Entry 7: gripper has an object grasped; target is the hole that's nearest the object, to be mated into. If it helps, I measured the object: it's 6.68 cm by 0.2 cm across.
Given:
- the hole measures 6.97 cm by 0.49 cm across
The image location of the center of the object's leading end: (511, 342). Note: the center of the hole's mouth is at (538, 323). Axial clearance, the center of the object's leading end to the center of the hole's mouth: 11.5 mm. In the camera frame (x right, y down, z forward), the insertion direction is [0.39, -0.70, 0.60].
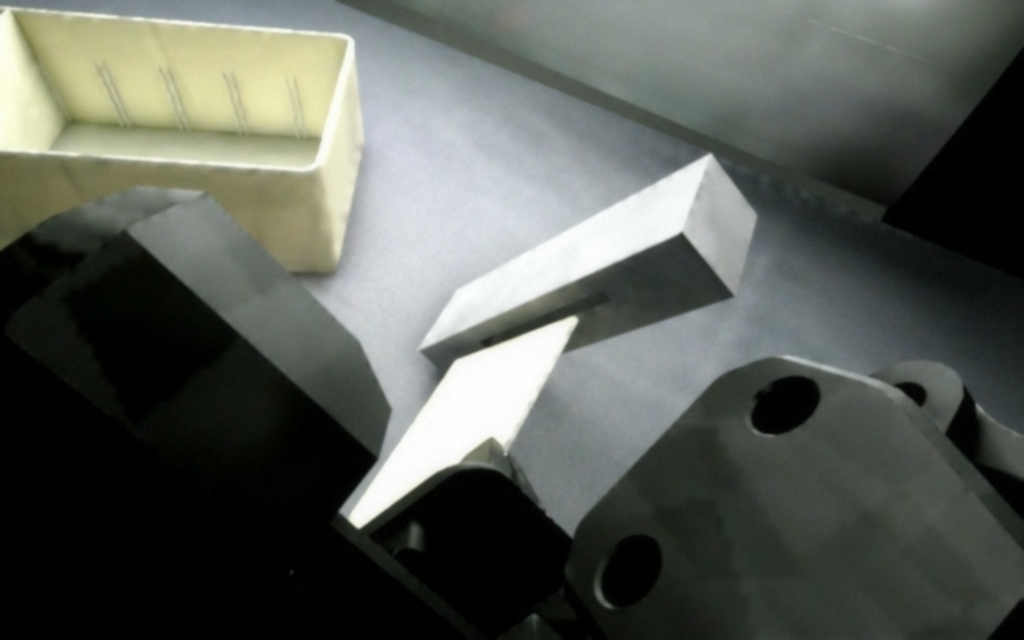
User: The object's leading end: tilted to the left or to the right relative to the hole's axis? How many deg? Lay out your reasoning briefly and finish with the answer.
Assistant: Leading end at (511, 342)
50 mm back along its center line: (444, 449)
If it were straight, that would be at (449, 454)
The difference has a component of 6.7 px to the left
At about 3.14 px/mm, that's 6.7 / 3.14 = 2.1 mm
Its rear end leans asin(2.1 / 50) = 2° that way, so its leading end points to the right
Answer: right, 2 deg

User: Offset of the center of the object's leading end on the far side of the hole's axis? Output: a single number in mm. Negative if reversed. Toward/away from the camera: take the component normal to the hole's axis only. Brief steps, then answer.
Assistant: Leading end at (511, 342), hole at (538, 323)
Gap along the axis ≈ 11.5 mm
Pushed straight in, it lands at (523, 320)
Its miss has a component of 5.0 px further from the camera
Scale that way ≈ 1.62 px/mm
Offset = 5.0 / 1.62 = 3.1 mm
Answer: 3.1

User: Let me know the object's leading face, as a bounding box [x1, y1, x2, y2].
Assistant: [456, 316, 577, 363]

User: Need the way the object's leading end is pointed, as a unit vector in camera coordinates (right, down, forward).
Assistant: [0.42, -0.66, 0.62]

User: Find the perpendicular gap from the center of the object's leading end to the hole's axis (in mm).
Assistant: 6.4 mm
